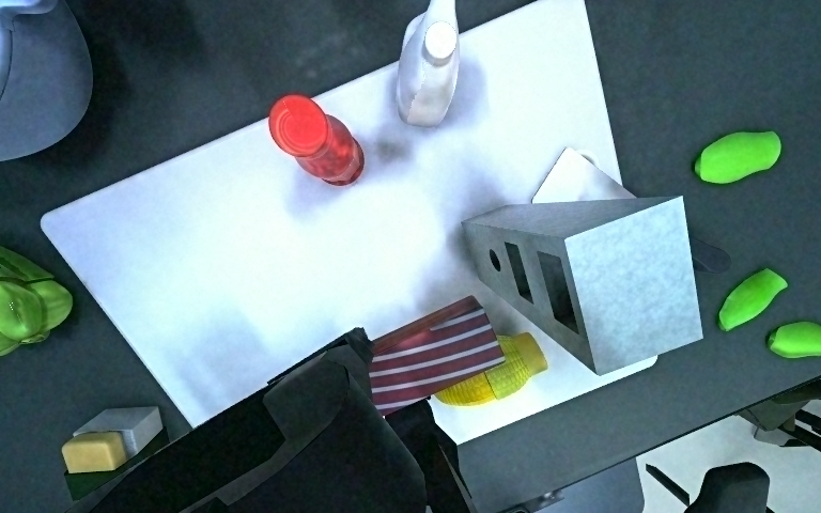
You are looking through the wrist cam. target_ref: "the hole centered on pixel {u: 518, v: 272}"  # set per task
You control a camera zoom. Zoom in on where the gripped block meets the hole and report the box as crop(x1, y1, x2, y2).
crop(300, 153, 660, 513)
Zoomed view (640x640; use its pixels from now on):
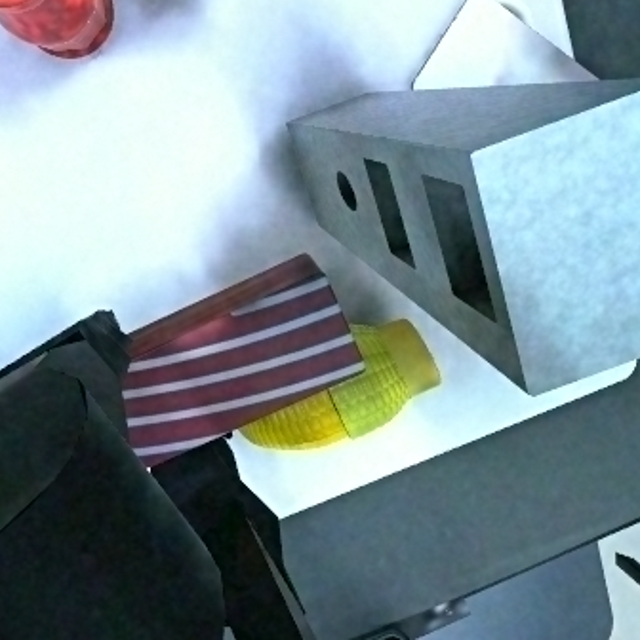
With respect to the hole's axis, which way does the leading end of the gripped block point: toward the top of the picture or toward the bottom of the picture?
Up
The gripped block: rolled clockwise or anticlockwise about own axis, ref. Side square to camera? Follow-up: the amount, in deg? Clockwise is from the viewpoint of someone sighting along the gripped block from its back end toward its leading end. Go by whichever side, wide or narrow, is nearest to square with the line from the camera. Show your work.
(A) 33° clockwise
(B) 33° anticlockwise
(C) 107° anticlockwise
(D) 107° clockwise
Across its leading end, its midline runs from (315, 259) to (358, 356)
Square to the camera, that would run from (309, 255) to (368, 367)
So it's rolled about 33° clockwise
Answer: A
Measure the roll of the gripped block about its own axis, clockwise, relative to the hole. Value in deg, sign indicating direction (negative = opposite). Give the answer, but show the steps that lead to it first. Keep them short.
Across its leading end, its midline runs from (315, 259) to (358, 356)
Matched to the hole, that would run from (315, 258) to (359, 356)
So it's rolled about 1° clockwise
Answer: 1
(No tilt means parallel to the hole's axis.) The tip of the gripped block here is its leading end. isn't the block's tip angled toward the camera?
yes
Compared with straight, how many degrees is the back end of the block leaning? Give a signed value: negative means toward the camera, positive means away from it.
+4°
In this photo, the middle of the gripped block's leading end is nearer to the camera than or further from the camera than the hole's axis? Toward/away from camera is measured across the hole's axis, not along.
Nearer
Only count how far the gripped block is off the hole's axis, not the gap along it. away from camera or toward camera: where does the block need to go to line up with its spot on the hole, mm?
away from camera, 6.4 mm
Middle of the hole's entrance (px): (388, 212)
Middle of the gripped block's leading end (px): (337, 309)
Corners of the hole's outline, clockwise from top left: (362, 157), (386, 164), (416, 270), (390, 253)
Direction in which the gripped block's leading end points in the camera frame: [0.90, -0.43, -0.05]
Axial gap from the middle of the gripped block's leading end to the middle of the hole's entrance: 21.1 mm
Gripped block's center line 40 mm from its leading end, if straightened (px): (160, 373)
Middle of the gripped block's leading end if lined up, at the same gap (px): (304, 243)
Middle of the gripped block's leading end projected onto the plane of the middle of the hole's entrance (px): (431, 274)
